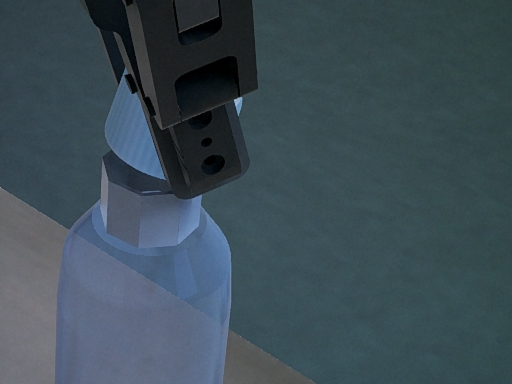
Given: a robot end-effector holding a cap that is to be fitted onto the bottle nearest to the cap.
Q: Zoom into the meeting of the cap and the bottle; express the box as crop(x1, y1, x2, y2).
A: crop(50, 50, 280, 280)
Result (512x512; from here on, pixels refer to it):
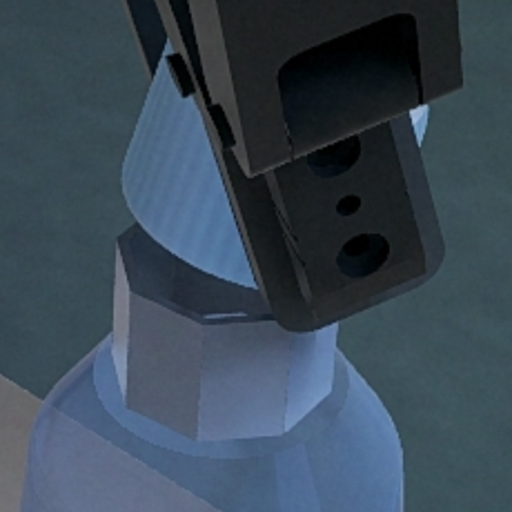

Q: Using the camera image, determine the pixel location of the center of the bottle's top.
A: (229, 257)

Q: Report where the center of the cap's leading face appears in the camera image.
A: (252, 214)

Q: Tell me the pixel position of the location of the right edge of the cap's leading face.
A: (383, 249)

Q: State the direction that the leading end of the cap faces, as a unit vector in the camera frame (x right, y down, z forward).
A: [-0.31, 0.80, 0.52]

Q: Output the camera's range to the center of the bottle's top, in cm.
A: 40.3 cm

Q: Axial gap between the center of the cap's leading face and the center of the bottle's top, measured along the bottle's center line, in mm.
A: 7 mm

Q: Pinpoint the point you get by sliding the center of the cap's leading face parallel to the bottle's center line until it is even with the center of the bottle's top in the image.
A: (249, 256)

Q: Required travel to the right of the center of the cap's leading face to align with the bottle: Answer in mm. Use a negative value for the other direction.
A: -3

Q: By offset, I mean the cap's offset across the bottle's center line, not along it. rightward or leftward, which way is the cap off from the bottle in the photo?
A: rightward

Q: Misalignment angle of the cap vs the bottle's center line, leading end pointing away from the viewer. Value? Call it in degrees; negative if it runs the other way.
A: -4

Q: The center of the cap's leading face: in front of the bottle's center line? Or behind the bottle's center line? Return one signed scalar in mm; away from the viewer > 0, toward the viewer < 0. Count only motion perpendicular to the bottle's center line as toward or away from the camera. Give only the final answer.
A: 0

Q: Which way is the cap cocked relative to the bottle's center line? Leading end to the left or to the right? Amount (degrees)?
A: left, 13°

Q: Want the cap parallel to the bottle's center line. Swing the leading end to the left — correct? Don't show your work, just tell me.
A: no
